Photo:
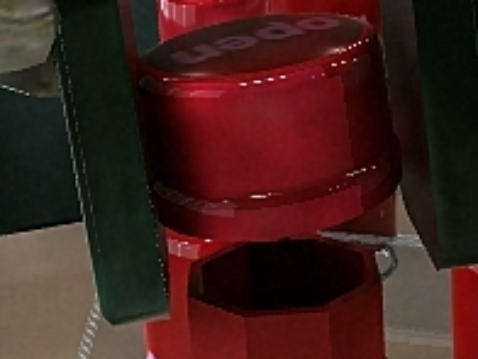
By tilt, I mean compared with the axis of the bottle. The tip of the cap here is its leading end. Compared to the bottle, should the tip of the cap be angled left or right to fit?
Left.
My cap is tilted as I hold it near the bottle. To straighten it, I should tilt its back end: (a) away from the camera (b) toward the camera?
a
